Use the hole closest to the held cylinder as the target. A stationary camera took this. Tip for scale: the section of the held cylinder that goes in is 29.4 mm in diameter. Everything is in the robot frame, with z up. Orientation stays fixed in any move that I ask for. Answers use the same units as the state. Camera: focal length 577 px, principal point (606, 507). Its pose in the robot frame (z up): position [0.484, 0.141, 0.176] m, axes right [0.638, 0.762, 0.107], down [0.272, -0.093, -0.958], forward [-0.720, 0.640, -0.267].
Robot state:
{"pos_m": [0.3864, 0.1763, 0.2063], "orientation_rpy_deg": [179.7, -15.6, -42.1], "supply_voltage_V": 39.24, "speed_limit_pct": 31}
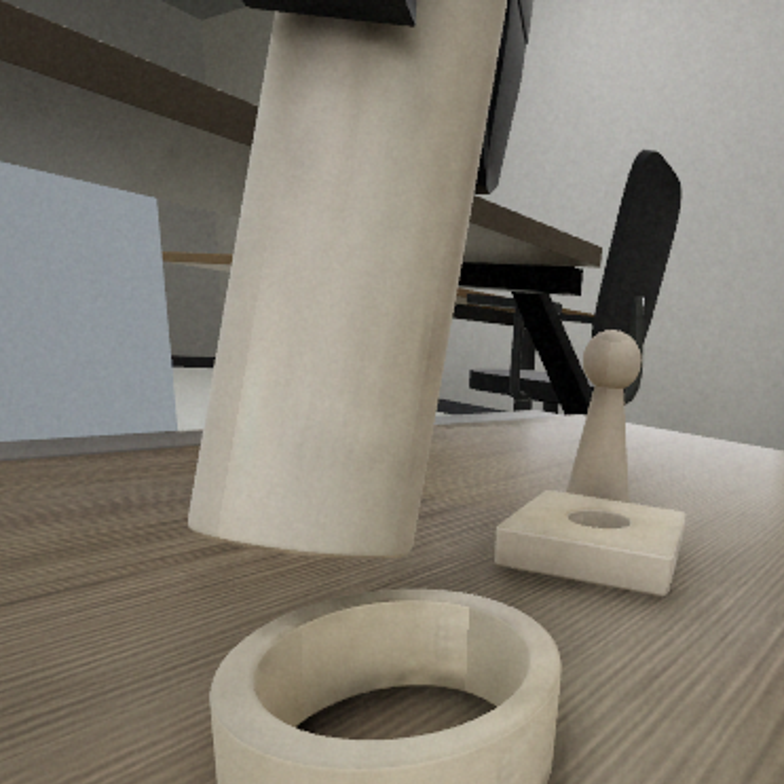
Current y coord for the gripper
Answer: 0.1763

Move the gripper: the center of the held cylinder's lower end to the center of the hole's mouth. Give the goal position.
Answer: [0.4094, 0.1817, 0.1978]

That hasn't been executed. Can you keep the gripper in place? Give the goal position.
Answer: [0.3864, 0.1763, 0.2063]
